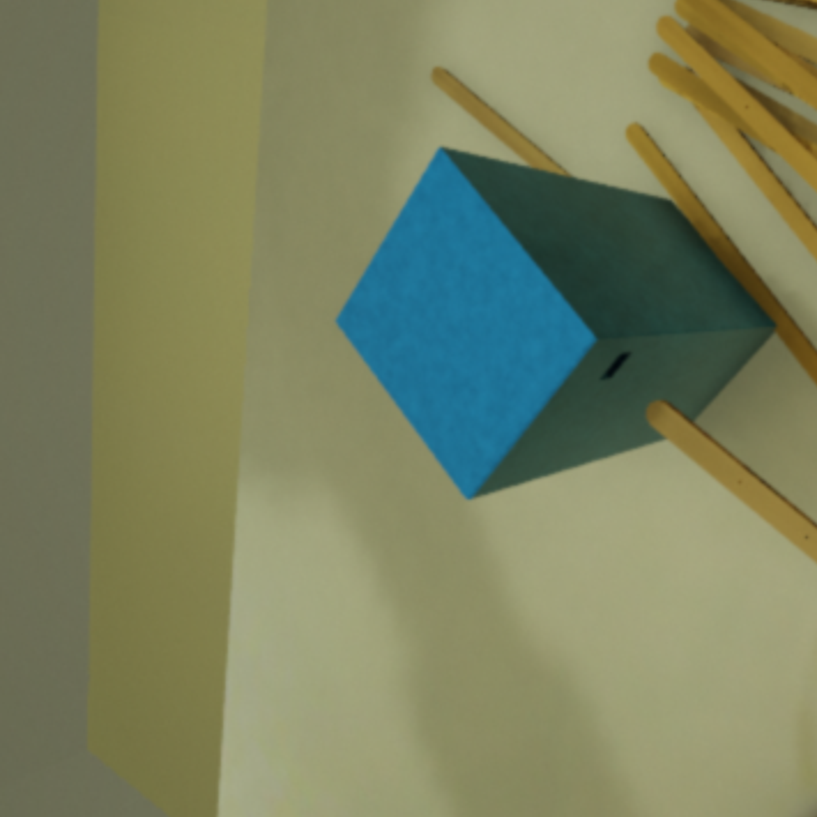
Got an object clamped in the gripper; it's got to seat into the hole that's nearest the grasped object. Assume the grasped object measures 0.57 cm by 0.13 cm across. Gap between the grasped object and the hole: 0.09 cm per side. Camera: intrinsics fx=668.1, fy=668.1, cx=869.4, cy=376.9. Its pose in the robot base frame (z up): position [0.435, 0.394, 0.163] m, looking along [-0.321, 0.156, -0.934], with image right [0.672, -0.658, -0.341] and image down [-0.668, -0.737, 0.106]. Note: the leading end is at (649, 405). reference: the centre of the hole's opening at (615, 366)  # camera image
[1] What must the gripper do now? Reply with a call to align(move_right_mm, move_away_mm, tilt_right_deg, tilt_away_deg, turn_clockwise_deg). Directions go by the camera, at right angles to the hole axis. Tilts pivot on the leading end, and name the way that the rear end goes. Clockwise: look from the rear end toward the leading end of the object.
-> align(-0.3, -4.1, -10, 0, -4)
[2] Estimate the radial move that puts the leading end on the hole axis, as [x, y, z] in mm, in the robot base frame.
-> [2.1, 0.0, 3.6]
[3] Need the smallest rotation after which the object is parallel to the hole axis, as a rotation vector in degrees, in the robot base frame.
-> [-6, 0, -8]
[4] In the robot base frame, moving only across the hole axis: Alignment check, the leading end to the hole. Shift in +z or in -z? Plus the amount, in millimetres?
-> +z, 3.6 mm
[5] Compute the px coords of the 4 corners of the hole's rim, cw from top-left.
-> (620, 353), (631, 352), (610, 378), (599, 379)
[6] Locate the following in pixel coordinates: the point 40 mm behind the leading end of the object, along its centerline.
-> (805, 534)
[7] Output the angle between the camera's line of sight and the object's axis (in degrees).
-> 72 degrees
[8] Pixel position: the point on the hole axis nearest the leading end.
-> (644, 401)
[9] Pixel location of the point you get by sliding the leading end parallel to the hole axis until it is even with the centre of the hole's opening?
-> (622, 371)
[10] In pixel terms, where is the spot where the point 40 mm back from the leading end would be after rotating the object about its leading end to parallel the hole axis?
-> (778, 562)
